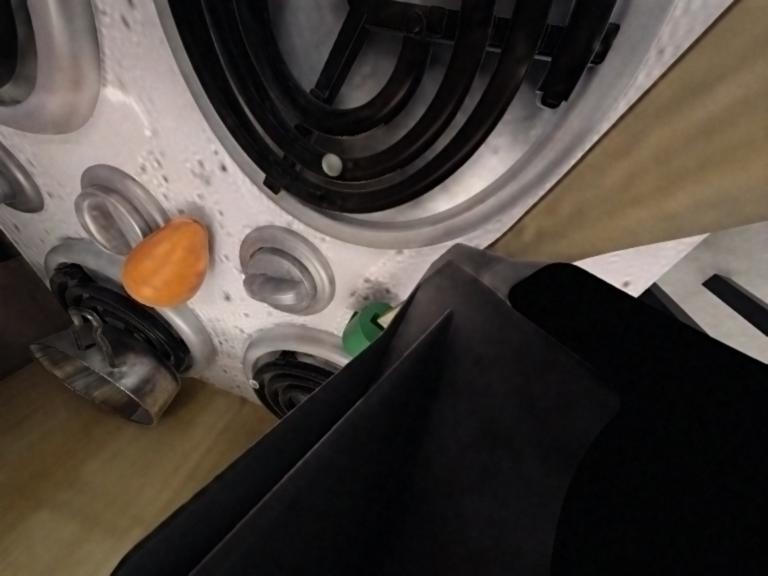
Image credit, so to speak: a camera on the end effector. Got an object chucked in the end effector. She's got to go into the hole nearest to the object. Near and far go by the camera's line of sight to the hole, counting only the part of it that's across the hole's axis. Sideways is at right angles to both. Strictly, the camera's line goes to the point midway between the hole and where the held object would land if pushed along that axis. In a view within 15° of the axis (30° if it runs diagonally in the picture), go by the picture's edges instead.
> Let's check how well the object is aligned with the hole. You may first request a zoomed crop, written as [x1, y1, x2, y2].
[340, 280, 440, 380]
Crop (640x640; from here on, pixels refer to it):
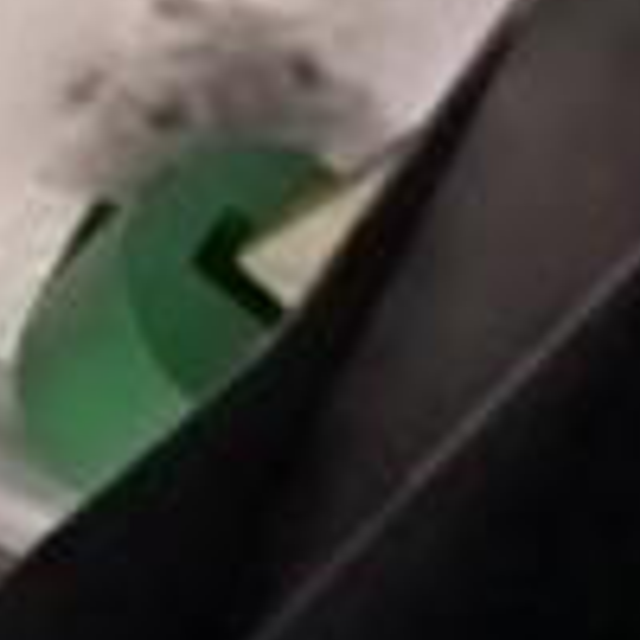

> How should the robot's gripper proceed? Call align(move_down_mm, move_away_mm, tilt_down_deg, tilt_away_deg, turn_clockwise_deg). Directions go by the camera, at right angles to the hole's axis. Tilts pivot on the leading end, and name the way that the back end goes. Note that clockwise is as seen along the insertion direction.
align(-0.4, -0.1, -3, 8, -6)

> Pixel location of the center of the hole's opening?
(273, 284)

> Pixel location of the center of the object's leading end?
(285, 281)

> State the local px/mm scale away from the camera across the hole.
12.5

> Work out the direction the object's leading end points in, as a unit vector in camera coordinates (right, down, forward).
[-0.37, 0.32, 0.87]

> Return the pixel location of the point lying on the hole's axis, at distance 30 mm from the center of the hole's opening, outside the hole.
(510, 106)

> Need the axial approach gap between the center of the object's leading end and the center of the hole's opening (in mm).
1.4 mm

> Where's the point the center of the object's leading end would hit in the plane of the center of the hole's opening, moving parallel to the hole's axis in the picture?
(277, 288)

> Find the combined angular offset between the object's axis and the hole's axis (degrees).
8°
